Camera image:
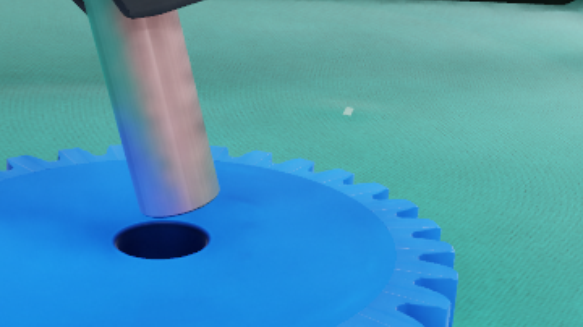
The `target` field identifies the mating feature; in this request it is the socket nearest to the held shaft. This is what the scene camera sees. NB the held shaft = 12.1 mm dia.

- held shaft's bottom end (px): [180, 200]
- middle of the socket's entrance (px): [162, 238]
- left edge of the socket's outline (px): [116, 239]
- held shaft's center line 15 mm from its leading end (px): [157, 110]
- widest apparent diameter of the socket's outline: 90 px
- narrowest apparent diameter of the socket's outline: 36 px
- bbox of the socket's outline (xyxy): [117, 221, 206, 257]
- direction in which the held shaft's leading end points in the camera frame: [0.14, 0.95, 0.29]
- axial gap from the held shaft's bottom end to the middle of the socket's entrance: 9.7 mm
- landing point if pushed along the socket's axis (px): [177, 258]

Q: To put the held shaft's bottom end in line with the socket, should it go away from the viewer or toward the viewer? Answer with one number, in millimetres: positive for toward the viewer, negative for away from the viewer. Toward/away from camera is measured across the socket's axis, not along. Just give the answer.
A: -7.4

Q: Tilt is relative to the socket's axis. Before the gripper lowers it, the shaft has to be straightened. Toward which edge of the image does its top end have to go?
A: Right

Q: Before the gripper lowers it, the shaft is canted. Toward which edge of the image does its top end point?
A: Left
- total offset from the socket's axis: 7.8 mm
